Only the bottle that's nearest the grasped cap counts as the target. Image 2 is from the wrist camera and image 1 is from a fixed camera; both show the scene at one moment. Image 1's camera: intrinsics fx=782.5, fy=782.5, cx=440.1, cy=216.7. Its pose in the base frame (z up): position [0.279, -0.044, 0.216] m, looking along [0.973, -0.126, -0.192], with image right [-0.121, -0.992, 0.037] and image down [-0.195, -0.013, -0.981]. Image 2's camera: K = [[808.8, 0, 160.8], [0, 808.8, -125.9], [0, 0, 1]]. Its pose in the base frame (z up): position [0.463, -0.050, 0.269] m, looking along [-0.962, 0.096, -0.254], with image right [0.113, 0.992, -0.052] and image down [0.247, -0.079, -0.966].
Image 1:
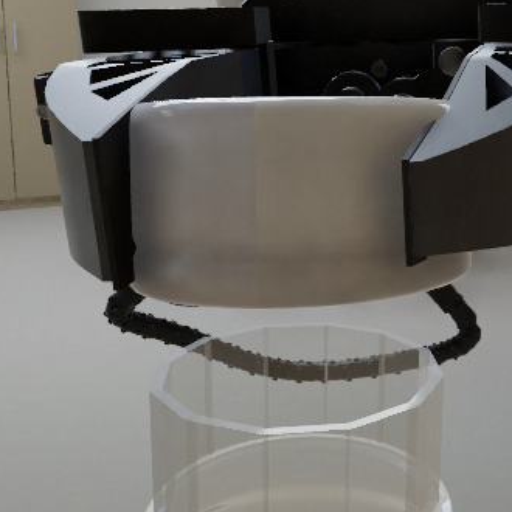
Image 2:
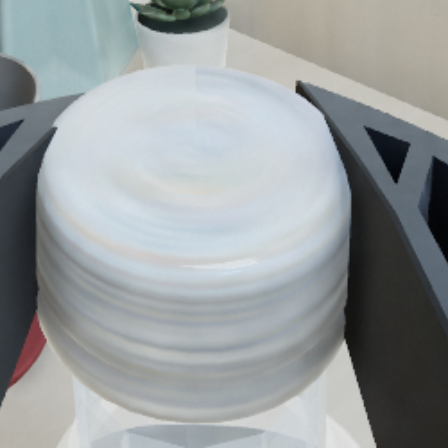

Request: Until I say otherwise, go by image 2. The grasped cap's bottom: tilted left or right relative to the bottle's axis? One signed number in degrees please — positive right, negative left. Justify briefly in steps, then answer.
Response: Bottom at [192, 276]
20 mm back along its center line: [194, 150]
If it were straight, that would be at [185, 142]
The difference has a component of 8.4 px right
At about 8.04 px/mm, that's 8.4 / 8.04 = 1.0 mm
Its rear end leans asin(1.0 / 20) = 3° that way, so its bottom points left
Answer: -3

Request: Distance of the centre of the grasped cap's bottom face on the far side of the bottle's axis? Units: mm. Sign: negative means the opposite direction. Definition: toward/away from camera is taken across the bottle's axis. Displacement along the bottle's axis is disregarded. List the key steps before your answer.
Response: Image 2: bottom at [192, 276], bottle at [195, 338]
Image 1: bottom at [305, 271], bottle at [301, 367]
Let g be the gap along the axis, d the offset away from image 2's camera, and s the offset to the right in image 2
s ≈ -0.1 mm
In image 2 it looks 7.1 mm out along the axis: 0.71 g + 0.7 d = 7.1
In image 1 it looks 11.7 mm out along the axis: 0.93 g - 0.37 d + 0.06 s = 11.7
Solving: g = 11.8 mm, d = -1.9 mm
Answer: -1.9

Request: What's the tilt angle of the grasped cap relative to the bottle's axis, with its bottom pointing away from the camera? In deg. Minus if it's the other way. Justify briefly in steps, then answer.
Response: If it were straight, the grasped cap would be seen about 49° from end-on
It's seen about 44° from end-on
Its rear end leans 49 - 44 = 5° toward the camera, so its bottom points away from the camera
Answer: 5
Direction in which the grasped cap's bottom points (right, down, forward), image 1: [0.02, 0.99, 0.11]
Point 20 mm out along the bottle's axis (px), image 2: [189, 213]
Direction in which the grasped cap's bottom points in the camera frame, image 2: [0.00, 0.94, 0.33]
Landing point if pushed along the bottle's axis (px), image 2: [195, 350]
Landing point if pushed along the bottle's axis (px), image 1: [304, 362]

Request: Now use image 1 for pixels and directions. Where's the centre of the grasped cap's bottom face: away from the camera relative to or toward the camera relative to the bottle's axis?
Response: Away

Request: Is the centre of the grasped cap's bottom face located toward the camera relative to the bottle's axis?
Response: No
